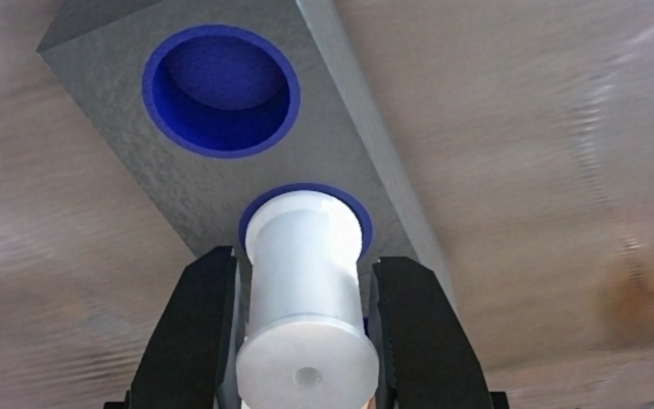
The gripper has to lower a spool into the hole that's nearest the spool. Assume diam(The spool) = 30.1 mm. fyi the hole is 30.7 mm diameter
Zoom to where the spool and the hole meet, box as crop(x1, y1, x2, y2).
crop(110, 69, 450, 409)
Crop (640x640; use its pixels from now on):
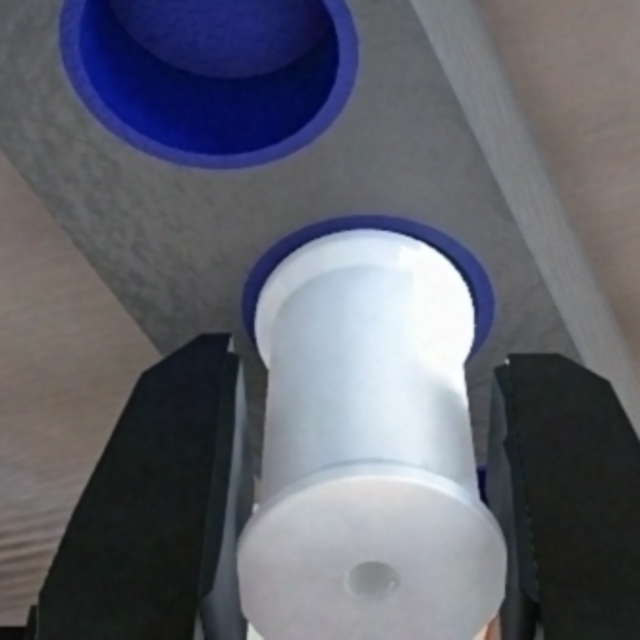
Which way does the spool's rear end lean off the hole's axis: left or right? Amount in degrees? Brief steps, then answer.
Leading end at x=364, y=320
30 mm back along its center line: x=368, y=464
If it were straight, that would be at x=364, y=492
The difference has a component of 4.2 px right
At about 8.28 px/mm, that's 4.2 / 8.28 = 0.5 mm
Its rear end leans asin(0.5 / 30) = 1° that way, so its leading end points left
=> 1° right
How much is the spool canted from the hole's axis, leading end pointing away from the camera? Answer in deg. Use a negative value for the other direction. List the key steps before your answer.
Leading end at x=364, y=320
30 mm back along its center line: x=368, y=464
If it were straight, that would be at x=364, y=492
The difference has a component of 25.2 px closer to the camera
At about 5.27 px/mm, that's 25.2 / 5.27 = 4.8 mm
Its rear end leans asin(4.8 / 30) = 9° that way, so its leading end points farther from the camera
=> 9
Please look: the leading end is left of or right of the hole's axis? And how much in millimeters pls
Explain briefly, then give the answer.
Leading end at x=364, y=320, hole at x=368, y=311
Gap along the axis ≈ 2.4 mm
Pushed straight in, it lands at x=364, y=308
Its miss has a component of 3.4 px left
Scale that way ≈ 7.15 px/mm
Offset = 3.4 / 7.15 = 0.5 mm
=> 0.5 mm left
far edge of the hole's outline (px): x=368, y=386
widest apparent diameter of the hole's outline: 219 px
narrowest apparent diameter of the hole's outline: 157 px
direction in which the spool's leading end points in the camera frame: [-0.04, -0.54, 0.84]
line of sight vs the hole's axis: 44°
